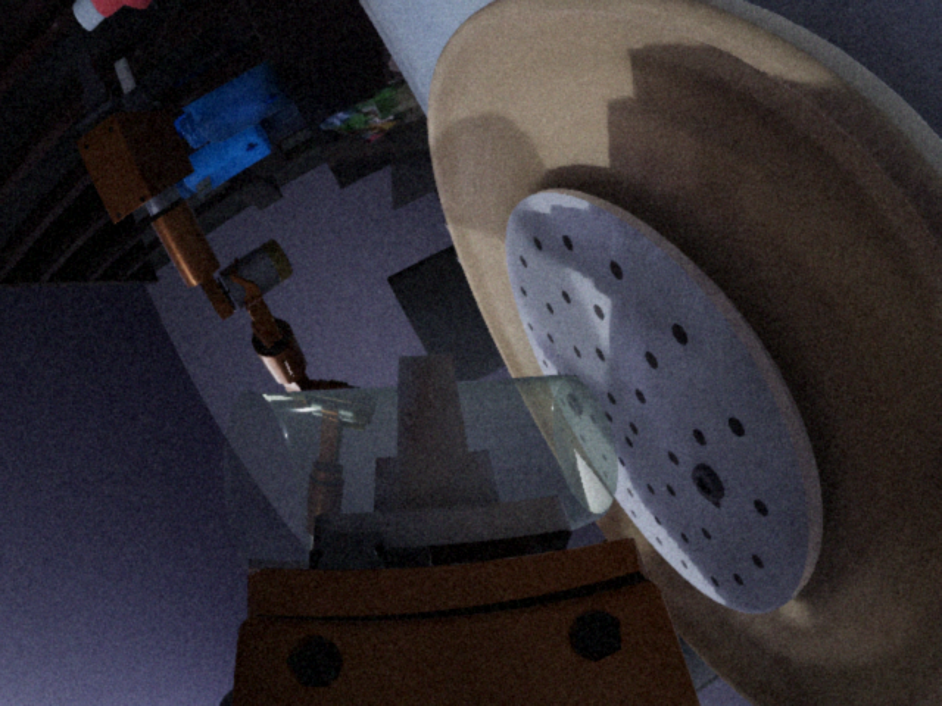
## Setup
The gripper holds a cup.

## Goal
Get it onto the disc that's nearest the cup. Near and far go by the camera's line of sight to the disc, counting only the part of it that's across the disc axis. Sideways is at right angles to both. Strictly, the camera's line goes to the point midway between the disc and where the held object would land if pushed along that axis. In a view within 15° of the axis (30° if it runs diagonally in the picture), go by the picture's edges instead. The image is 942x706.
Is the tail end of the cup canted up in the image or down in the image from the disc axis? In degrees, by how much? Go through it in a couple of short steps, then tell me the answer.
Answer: Leading end at (581, 446)
50 mm back along its center line: (450, 476)
If it were straight, that would be at (464, 513)
The difference has a component of 37.9 px up in the image
At about 2.78 px/mm, that's 37.9 / 2.78 = 13.6 mm
Its tail end leans asin(13.6 / 50) = 16° that way, so its leading end points down in the image
Final answer: Up, 16°
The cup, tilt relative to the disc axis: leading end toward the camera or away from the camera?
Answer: Away
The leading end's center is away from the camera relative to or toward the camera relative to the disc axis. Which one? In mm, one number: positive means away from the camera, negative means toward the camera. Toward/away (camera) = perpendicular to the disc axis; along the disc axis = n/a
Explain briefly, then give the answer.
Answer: Leading end at (581, 446), disc at (621, 423)
Gap along the axis ≈ 14.9 mm
Pushed straight on, it lands at (614, 426)
Its miss has a component of 7.4 px away from the camera
Scale that way ≈ 0.8 px/mm
Offset = 7.4 / 0.8 = 9.2 mm
Final answer: +9.2
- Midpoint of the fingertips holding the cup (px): (431, 449)
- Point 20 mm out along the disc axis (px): (574, 452)
